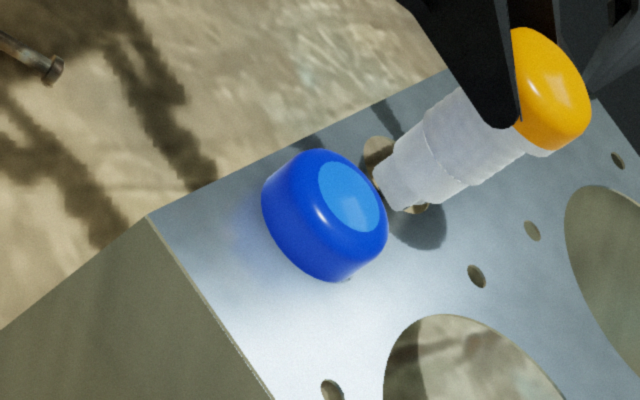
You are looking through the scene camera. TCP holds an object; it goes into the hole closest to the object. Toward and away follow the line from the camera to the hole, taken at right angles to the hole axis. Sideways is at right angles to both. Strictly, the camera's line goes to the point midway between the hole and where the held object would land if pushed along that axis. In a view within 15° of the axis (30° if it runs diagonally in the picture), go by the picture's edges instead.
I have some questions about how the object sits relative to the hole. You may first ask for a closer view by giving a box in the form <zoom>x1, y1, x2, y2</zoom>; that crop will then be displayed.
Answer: <zoom>330, 50, 580, 300</zoom>
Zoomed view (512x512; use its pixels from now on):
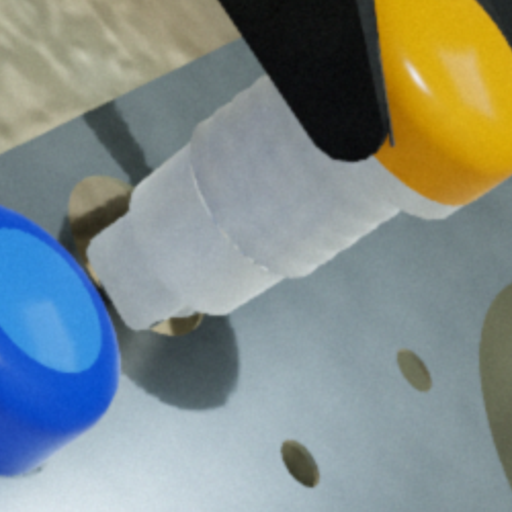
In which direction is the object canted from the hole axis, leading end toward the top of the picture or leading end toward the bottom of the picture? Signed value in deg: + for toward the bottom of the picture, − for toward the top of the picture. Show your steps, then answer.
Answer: Leading end at [132, 285]
50 mm back along its center line: [466, 47]
If it were straight, that would be at [462, 38]
The difference has a component of 8.8 px toward the bottom of the picture
At about 9.69 px/mm, that's 8.8 / 9.69 = 0.9 mm
Its back end leans asin(0.9 / 50) = 1° that way, so its leading end points toward the top of the picture
=> -1
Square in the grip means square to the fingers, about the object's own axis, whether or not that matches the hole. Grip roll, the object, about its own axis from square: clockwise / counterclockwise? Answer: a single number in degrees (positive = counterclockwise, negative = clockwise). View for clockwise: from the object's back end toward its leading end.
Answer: -12
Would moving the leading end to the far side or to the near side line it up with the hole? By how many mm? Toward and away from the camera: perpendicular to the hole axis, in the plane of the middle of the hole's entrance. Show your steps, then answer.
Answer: Leading end at [132, 285], hole at [137, 254]
Gap along the axis ≈ 0.4 mm
Pushed straight in, it lands at [130, 287]
Its miss has a component of 25.6 px to the near side
Scale that way ≈ 4.58 px/mm
Offset = 25.6 / 4.58 = 5.6 mm
=> Far side, 5.6 mm
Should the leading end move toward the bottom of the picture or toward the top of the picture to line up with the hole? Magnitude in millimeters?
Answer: Up, 2.4 mm
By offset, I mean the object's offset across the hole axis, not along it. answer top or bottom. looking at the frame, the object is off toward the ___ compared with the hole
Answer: bottom
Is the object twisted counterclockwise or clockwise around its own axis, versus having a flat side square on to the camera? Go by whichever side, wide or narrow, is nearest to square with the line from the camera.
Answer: Clockwise
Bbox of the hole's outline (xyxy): [68, 175, 205, 336]
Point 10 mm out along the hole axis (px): [198, 209]
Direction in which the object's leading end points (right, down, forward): [-0.66, 0.49, 0.57]
